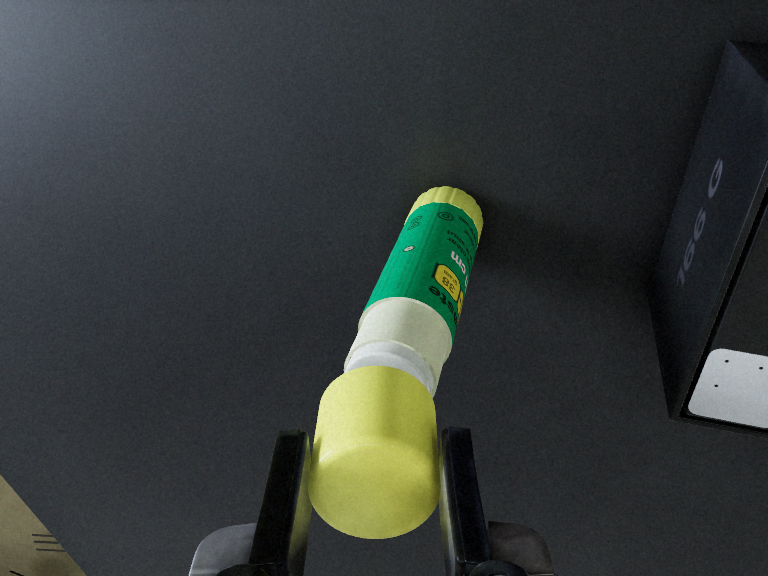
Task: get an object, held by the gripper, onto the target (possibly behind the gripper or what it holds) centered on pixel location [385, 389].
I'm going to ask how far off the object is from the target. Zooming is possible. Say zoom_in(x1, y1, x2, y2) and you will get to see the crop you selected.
zoom_in(220, 270, 490, 540)
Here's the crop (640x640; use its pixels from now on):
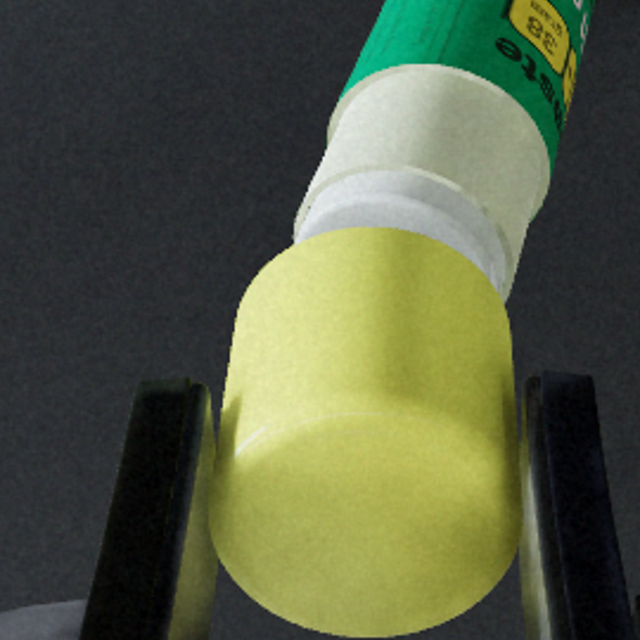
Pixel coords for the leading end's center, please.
(372, 340)
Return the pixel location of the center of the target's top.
(392, 283)
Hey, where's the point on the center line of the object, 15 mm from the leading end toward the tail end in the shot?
(368, 431)
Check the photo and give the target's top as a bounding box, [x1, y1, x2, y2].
[290, 196, 497, 364]
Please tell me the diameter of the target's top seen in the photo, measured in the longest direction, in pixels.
213 px
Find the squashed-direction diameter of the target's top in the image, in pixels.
158 px
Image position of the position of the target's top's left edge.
(292, 246)
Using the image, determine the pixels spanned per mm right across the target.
8.6
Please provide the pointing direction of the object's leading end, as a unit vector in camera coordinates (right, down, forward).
[0.02, -0.46, 0.89]
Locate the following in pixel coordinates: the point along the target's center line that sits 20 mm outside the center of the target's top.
(349, 402)
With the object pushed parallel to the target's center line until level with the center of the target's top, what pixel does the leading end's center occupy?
(393, 283)
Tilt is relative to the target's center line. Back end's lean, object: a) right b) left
a
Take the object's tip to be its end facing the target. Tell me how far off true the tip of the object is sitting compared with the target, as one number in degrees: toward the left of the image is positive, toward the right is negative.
11°
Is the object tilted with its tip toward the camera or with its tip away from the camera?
It's tilted 8° with its tip away from the camera.
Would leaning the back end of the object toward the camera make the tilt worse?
Yes
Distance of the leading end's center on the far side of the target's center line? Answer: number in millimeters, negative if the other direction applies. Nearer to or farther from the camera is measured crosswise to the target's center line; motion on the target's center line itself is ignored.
+0.1
